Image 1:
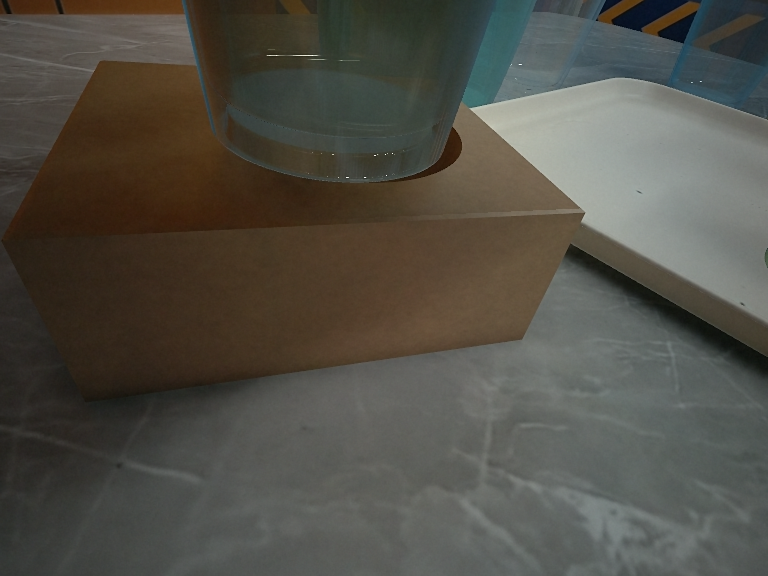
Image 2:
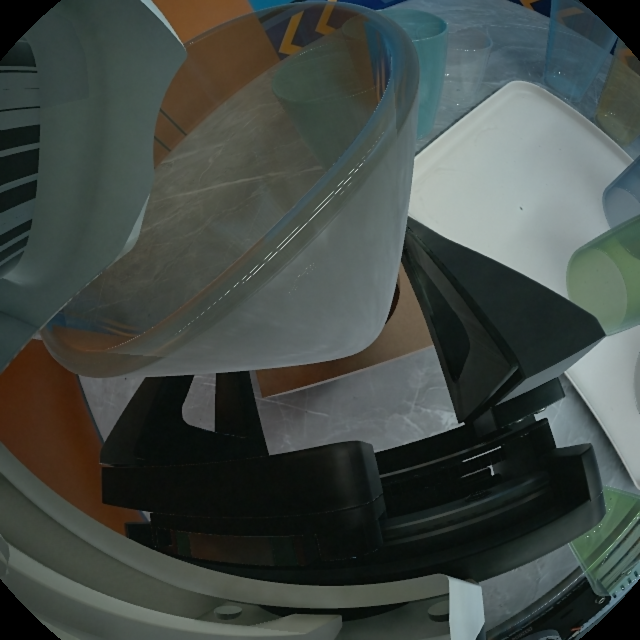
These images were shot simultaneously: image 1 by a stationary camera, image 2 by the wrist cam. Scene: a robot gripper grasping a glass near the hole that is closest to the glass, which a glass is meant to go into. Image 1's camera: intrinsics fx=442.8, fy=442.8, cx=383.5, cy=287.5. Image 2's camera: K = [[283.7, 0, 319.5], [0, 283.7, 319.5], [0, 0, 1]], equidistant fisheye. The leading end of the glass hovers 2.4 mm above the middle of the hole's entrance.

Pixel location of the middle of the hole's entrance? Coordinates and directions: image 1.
(344, 124)
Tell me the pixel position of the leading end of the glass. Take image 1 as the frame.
(331, 132)
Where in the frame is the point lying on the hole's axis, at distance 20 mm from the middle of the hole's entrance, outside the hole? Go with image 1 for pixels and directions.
(350, 48)
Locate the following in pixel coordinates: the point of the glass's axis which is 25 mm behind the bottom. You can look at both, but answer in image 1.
(339, 24)
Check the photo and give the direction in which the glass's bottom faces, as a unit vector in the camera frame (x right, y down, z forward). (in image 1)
[-0.14, 0.76, 0.63]
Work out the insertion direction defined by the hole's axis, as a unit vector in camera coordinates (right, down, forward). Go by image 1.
[-0.13, 0.75, 0.65]
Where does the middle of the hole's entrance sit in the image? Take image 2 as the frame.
(342, 286)
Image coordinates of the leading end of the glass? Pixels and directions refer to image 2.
(337, 306)
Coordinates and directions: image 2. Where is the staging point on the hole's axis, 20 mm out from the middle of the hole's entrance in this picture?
(334, 275)
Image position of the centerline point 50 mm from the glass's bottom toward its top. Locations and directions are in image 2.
(311, 278)
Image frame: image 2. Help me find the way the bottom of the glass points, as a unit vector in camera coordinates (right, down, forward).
[0.27, 0.19, 0.94]
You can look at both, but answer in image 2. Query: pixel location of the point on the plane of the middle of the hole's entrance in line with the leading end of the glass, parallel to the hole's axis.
(338, 307)
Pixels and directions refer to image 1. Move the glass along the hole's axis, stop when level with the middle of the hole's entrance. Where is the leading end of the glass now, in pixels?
(331, 140)
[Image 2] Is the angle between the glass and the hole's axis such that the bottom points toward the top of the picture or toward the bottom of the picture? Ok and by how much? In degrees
Down, 1°
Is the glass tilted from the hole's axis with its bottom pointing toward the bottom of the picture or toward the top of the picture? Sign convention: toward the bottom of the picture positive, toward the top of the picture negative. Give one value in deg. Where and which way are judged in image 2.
1
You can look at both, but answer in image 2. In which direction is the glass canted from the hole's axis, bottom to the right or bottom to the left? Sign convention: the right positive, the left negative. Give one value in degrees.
0
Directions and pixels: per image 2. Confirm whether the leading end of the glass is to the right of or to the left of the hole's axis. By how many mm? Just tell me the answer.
Left, 2.7 mm
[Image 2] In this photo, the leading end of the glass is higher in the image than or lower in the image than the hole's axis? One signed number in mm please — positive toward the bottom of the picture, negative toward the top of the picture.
12.9
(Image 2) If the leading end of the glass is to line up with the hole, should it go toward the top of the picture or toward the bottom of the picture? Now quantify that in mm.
Up, 12.9 mm
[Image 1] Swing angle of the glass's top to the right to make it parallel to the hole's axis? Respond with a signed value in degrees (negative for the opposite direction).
0
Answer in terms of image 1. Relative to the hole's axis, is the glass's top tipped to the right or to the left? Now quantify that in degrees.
0°
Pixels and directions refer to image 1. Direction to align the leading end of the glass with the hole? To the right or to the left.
Right
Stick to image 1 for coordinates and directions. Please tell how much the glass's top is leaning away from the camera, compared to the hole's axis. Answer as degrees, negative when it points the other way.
1
